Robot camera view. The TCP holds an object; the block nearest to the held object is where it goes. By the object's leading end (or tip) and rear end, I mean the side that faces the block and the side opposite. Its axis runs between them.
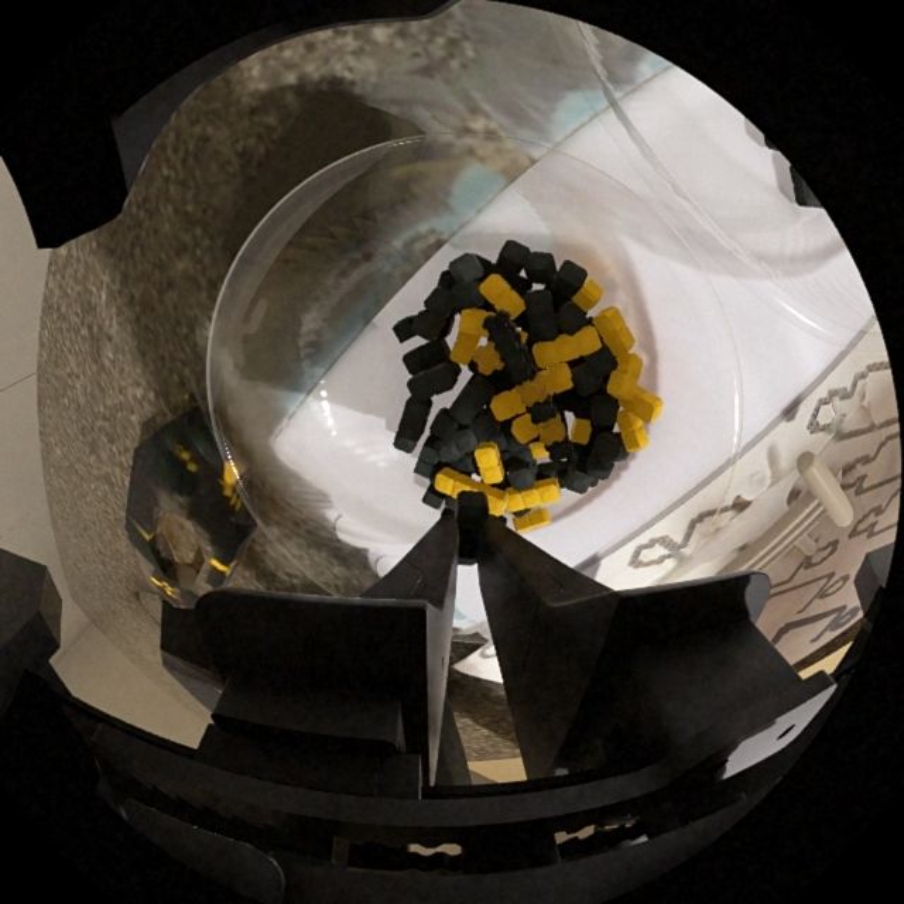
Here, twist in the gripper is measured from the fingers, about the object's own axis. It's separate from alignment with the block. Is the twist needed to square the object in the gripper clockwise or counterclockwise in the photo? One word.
counterclockwise

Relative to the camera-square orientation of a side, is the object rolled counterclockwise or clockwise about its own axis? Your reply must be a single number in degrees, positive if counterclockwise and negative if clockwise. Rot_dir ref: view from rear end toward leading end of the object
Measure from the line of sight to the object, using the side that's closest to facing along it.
-13

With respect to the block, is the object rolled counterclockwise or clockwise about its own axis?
clockwise

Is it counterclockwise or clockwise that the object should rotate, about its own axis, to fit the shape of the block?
counterclockwise

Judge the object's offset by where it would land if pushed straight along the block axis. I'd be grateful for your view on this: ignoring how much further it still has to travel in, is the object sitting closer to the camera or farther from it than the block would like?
farther

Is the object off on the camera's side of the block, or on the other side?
the other side

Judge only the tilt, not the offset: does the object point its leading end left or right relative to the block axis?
left

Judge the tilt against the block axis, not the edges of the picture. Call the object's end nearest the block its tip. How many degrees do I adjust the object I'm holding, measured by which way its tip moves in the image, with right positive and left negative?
15°
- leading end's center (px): [466, 522]
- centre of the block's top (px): [488, 467]
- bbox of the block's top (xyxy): [473, 449, 502, 485]
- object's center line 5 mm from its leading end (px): [467, 534]
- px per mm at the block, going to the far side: 2.4
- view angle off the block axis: 31°
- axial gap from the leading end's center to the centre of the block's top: 0.0312 m
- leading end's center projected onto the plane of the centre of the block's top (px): [483, 468]
